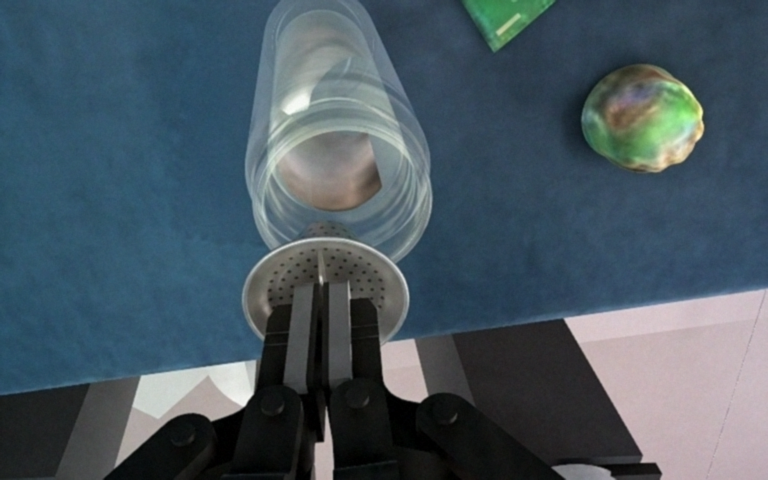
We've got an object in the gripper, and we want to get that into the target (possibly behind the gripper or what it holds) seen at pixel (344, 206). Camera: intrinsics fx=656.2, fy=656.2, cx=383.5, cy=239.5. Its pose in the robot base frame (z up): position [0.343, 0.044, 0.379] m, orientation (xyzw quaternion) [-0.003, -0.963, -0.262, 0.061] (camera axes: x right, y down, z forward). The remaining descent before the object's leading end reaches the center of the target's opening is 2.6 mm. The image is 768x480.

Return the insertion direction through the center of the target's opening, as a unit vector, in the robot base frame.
[0.00, 0.00, -1.00]
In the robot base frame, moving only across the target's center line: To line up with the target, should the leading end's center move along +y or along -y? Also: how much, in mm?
12.7 mm -y
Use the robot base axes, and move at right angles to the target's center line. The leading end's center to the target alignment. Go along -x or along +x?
-x
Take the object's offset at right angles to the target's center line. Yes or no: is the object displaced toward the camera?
No
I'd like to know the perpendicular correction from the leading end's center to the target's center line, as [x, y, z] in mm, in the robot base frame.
[-5.4, -12.7, 0.0]
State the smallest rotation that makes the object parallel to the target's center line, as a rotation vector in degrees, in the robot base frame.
[6, -3, 0]
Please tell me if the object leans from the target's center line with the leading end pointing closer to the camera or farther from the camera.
closer
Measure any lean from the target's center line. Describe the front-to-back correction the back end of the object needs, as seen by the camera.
Leaning toward the camera
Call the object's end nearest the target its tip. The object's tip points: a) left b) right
b
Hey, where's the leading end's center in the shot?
x=327, y=246
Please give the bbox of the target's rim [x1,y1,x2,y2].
[263, 131, 422, 272]
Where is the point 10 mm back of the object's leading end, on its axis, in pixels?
x=327, y=266
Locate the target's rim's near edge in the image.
x=336, y=131
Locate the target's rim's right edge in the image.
x=423, y=197
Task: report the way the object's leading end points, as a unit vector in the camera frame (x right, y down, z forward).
[-0.06, -0.59, 0.81]
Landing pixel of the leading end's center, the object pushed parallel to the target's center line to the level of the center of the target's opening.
x=327, y=242
